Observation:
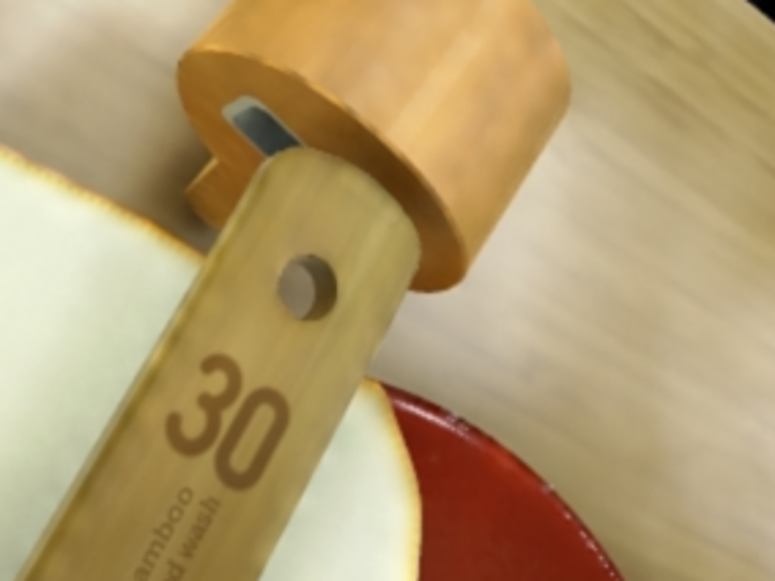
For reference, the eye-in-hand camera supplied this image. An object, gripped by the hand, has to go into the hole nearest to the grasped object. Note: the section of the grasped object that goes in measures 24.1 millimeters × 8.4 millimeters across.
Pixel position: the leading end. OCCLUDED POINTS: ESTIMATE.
[359, 176]
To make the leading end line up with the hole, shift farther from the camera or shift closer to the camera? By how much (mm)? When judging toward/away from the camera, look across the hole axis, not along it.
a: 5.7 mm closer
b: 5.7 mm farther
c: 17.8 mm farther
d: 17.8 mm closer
c
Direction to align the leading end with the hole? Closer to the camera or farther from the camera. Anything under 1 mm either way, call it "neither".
farther
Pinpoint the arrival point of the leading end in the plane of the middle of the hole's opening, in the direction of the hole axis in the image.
[369, 162]
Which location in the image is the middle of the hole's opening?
[310, 176]
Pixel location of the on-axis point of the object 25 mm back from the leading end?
[262, 344]
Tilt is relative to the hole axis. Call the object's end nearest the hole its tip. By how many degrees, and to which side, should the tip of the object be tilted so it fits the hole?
6° to the right
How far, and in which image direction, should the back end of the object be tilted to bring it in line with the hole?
6° to the left
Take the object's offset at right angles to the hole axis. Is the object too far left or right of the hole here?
right
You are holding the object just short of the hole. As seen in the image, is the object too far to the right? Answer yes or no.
Yes
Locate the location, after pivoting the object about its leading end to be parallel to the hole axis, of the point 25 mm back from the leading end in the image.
[246, 330]
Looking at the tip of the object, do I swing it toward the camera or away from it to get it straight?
Away
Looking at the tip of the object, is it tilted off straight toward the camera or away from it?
Toward
